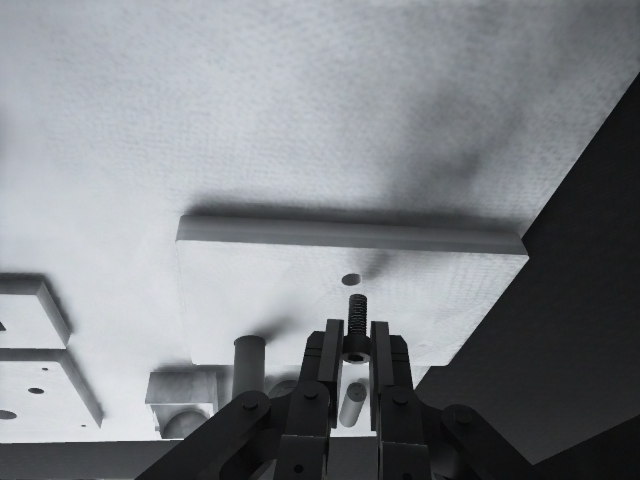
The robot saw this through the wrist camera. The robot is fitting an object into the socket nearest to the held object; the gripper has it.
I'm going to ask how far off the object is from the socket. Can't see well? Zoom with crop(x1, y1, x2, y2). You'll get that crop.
crop(290, 260, 400, 370)
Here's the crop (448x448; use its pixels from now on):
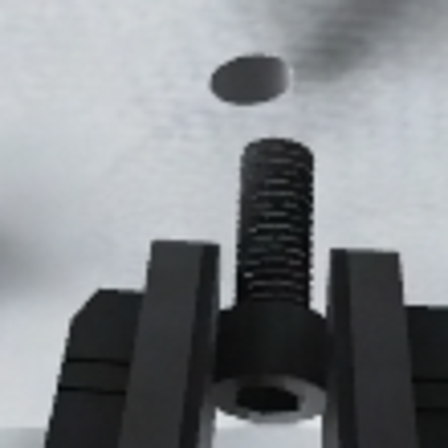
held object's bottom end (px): [277, 154]
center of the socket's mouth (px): [251, 81]
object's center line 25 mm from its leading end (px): [270, 373]
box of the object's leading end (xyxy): [240, 135, 314, 172]
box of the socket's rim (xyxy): [210, 56, 292, 105]
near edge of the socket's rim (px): [248, 56]
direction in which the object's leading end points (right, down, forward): [0.08, -0.79, 0.60]
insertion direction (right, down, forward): [-0.06, -0.75, 0.66]
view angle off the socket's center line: 54.3 degrees

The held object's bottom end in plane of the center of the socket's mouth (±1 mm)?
no
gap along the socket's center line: 8.2 mm
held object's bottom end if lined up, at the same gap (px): [260, 143]
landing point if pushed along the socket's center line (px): [268, 92]

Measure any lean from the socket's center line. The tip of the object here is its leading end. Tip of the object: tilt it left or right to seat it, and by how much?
Left by 8.6°

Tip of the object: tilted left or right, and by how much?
Right by 8.6°

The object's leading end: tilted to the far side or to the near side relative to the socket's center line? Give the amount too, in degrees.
near side, 3.0 degrees

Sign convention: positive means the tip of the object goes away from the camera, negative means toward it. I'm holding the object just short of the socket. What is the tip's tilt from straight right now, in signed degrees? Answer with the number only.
-3.0

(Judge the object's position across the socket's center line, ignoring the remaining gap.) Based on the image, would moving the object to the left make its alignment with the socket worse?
No

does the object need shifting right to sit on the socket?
no

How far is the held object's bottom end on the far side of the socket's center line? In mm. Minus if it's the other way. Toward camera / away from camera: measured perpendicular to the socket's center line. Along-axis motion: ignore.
2.5
